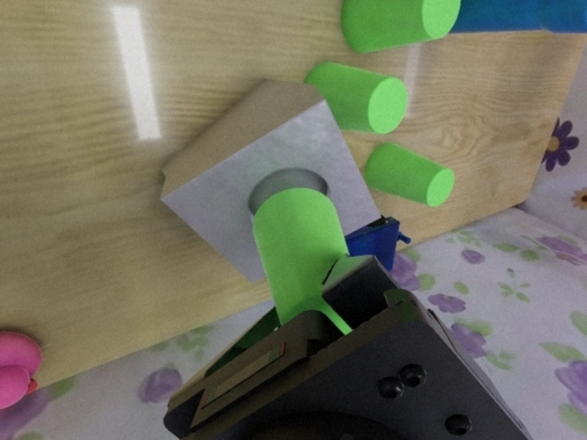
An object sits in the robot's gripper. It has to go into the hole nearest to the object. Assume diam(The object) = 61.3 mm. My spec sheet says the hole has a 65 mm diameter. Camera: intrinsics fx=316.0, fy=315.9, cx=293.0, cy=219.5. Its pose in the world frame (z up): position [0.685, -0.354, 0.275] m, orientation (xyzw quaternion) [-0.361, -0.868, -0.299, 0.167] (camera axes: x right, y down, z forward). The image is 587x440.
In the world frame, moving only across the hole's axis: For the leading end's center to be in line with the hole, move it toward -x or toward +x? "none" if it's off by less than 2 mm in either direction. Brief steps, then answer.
Move to the right ≈ 0.2 mm, along [-0.85, 0.35, 0.38]
Move further from the camera ≈ -2.8 mm, along [0.34, 0.93, -0.09]
x: 0.2 × -0.85 + -2.8 × 0.34 = -1.1 mm
=> none
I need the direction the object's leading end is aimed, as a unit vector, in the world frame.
[-0.35, 0.12, -0.93]
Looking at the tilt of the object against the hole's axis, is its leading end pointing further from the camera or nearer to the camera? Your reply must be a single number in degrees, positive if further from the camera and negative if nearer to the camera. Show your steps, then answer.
If it were straight, the object would be seen about 41° from end-on
It's seen about 37° from end-on
Its rear end leans 41 - 37 = 4° nearer to the camera, so its leading end points further from the camera
=> 4
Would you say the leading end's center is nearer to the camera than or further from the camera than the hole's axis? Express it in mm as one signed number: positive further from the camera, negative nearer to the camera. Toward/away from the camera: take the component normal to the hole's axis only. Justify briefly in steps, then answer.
Leading end at (295, 225), hole at (290, 205)
Gap along the axis ≈ 21.2 mm
Pushed straight in, it lands at (290, 208)
Its miss has a component of 2.9 px further from the camera
Scale that way ≈ 1.04 px/mm
Offset = 2.9 / 1.04 = 2.8 mm
=> 2.8
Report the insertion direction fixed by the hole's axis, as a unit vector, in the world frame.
[-0.39, 0.05, -0.92]
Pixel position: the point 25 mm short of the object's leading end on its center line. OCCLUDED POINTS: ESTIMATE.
(302, 247)
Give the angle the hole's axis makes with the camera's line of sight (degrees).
37
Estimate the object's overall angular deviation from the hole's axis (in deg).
4
